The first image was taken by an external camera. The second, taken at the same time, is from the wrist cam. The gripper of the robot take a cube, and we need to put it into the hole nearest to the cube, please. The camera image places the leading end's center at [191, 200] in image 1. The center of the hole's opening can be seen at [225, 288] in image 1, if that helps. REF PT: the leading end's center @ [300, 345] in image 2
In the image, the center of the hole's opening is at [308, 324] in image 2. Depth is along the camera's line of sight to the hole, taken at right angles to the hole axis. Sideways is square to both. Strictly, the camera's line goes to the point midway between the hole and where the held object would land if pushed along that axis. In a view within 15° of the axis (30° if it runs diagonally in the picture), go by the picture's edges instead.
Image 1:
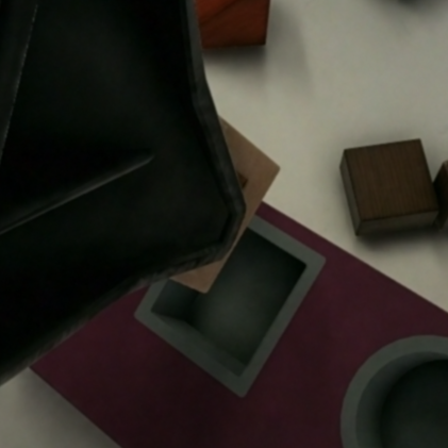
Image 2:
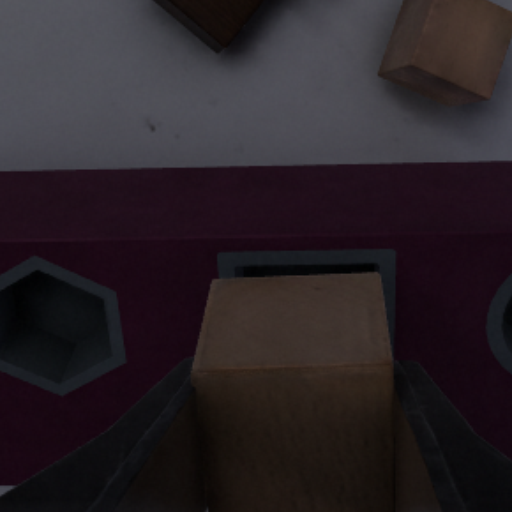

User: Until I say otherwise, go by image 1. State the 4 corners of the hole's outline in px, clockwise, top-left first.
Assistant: [211, 204], [307, 264], [239, 378], [149, 311]
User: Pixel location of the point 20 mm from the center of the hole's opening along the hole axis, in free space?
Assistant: [181, 273]
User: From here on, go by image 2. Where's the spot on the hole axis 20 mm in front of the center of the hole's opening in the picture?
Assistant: [307, 379]
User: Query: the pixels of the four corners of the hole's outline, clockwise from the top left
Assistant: [234, 265], [379, 263], [378, 379], [242, 381]
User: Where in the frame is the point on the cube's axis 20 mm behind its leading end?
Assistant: [298, 411]
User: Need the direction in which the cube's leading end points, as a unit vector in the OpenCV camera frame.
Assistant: [0.01, -0.41, 0.91]
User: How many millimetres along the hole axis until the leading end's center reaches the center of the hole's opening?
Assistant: 29.6 mm
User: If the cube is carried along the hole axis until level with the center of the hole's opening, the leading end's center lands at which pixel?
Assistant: [302, 265]
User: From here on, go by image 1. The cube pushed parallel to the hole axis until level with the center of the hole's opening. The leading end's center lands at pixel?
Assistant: [255, 232]
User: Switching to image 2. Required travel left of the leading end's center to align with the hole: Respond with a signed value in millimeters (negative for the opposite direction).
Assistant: -1.6
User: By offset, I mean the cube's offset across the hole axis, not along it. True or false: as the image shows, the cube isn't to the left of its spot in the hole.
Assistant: False
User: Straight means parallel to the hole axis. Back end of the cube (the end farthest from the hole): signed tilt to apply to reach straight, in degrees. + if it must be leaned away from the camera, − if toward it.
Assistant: 3°
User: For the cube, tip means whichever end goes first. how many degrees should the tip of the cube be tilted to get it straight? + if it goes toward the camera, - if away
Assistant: +3°
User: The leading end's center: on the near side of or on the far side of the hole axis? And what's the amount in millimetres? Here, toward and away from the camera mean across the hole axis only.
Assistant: 15.3 mm to the near side
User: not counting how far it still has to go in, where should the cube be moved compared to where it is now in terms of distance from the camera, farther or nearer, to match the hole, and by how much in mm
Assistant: farther, 15.3 mm
